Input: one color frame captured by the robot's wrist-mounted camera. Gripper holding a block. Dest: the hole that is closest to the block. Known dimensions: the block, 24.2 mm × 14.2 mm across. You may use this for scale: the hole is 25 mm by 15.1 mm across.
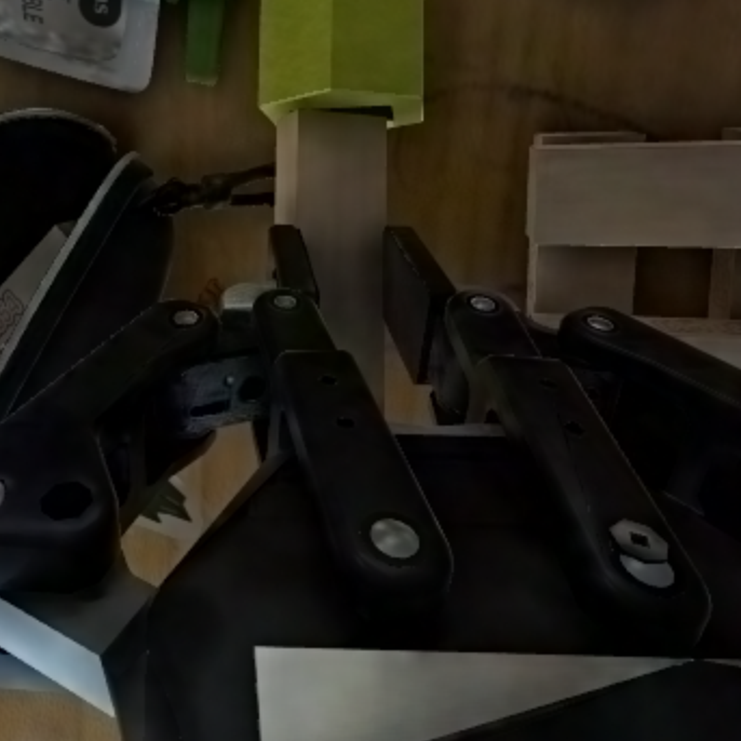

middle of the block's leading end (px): (330, 118)
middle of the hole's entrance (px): (342, 115)
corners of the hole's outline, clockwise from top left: (289, 110), (391, 105), (394, 120), (299, 124)
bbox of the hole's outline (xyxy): [289, 105, 394, 124]
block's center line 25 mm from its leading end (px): (329, 215)
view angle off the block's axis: 77 degrees
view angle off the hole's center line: 76 degrees
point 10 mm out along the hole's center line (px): (342, 153)
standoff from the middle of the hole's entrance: 1 mm
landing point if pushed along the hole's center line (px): (330, 113)
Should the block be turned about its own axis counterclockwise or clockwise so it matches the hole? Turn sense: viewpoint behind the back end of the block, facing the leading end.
counterclockwise
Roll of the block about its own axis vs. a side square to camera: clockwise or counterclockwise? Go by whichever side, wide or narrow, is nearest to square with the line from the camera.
clockwise
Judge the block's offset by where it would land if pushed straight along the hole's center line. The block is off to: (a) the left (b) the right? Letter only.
a
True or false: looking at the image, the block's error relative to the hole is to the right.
False
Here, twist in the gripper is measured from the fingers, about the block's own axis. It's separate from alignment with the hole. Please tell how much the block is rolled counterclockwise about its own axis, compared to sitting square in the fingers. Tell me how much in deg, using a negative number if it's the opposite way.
-16
